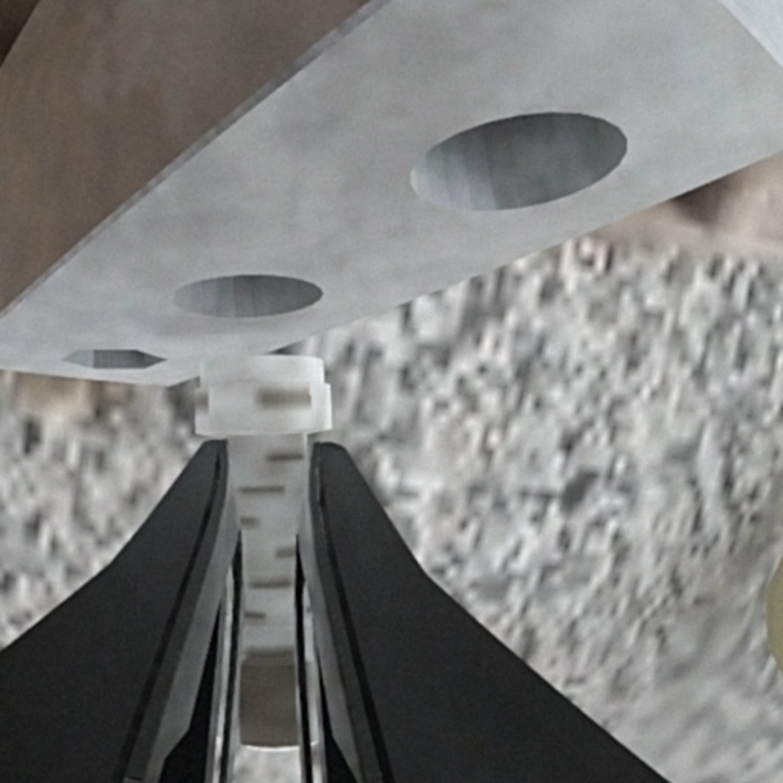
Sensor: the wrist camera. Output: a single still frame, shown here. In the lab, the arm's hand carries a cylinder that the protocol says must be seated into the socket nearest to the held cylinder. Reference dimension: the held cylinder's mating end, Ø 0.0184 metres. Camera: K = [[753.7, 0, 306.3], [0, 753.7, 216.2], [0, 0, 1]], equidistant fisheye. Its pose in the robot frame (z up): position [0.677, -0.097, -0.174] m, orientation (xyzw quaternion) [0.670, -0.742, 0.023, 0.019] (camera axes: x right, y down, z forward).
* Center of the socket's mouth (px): [247, 298]
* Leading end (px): [261, 359]
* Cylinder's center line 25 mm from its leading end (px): [268, 539]
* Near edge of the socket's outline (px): [245, 274]
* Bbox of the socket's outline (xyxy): [170, 274, 323, 317]
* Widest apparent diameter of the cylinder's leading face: 122 px
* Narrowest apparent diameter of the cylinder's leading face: 15 px
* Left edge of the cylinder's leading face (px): [199, 361]
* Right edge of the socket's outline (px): [323, 295]
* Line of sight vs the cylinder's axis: 83.0°
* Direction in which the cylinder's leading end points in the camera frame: [-0.05, -0.95, 0.31]
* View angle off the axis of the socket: 73.8°
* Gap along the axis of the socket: 7.1 mm
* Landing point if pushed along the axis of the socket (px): [258, 310]
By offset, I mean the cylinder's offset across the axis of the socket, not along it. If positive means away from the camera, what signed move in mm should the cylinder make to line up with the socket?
-6.6 mm
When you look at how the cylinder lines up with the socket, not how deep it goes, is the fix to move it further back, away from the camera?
No
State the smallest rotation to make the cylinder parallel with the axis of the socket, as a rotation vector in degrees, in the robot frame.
[0, 4, 0]
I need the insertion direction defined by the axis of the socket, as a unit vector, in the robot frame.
[0.93, -0.06, -0.37]
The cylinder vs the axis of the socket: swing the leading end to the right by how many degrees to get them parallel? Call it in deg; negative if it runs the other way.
-0.5
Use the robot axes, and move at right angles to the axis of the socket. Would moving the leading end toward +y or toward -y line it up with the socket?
+y
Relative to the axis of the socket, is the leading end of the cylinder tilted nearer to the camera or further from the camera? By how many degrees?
4.5° nearer
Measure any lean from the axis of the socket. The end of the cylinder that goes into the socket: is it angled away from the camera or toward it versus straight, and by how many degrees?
Toward the camera, 4.5°
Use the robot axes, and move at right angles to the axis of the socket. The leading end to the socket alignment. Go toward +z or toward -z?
+z
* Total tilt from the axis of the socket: 4.5°
